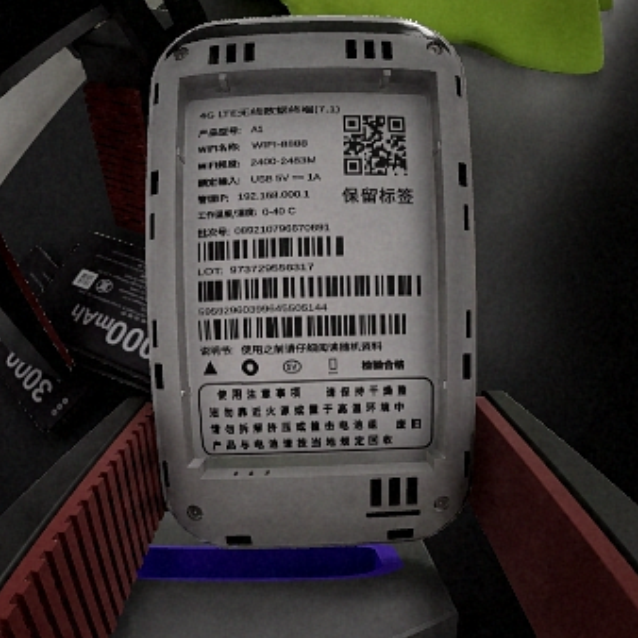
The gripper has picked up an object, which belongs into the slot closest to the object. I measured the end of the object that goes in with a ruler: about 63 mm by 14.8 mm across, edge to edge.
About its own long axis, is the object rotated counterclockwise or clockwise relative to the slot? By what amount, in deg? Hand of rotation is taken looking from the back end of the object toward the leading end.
0 degrees

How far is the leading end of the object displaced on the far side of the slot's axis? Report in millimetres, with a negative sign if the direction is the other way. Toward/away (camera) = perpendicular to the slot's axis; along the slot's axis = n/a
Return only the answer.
-8.5

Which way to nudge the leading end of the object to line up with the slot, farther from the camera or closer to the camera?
Farther

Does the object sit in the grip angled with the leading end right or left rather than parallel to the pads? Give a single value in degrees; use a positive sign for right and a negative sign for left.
1

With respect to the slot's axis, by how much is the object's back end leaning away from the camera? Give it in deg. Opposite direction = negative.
0

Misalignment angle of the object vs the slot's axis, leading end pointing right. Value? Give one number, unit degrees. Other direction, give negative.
1

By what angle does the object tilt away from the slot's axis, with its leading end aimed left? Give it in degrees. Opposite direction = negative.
-1
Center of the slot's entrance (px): [241, 562]
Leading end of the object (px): [320, 539]
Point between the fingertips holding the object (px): [316, 439]
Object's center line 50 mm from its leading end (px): [311, 295]
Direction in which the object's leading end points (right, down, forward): [0.02, 0.98, 0.19]
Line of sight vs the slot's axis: 64 degrees
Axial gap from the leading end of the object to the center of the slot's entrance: 8.4 mm
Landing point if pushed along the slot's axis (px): [321, 575]
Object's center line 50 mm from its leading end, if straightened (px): [313, 295]
